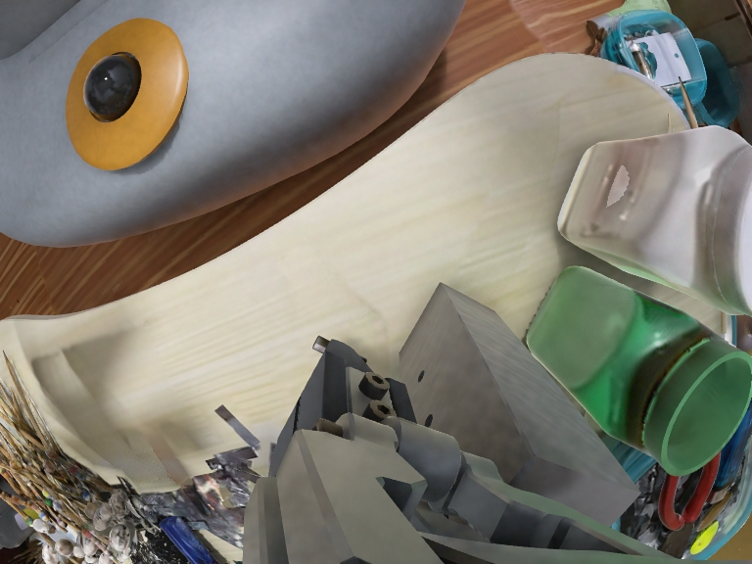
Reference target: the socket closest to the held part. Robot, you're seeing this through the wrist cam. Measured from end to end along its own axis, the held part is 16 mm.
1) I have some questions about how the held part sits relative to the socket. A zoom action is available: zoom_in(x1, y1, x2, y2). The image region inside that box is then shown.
zoom_in(250, 280, 470, 500)
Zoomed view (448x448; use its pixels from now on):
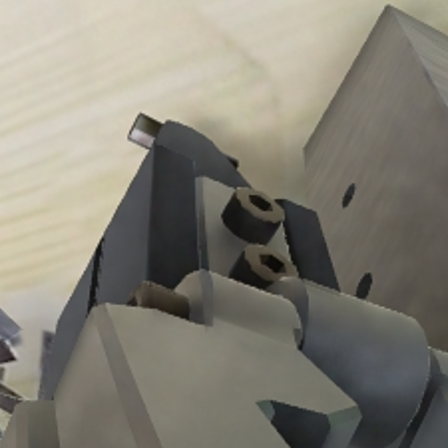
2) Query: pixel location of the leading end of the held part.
[232, 173]
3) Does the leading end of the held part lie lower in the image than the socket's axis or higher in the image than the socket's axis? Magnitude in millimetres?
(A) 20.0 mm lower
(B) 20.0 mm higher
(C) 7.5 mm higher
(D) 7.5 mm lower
C
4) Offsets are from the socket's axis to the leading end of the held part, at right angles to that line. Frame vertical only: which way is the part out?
Toward the top
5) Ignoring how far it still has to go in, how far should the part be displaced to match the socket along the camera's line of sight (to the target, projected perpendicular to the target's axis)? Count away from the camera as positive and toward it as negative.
-3.5 mm
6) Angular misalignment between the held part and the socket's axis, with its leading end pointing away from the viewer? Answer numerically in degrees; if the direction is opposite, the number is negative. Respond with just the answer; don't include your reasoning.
+4
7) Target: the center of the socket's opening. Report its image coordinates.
[363, 288]
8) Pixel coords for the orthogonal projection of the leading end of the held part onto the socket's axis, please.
[212, 220]
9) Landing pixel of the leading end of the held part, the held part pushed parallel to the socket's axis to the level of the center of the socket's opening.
[377, 241]
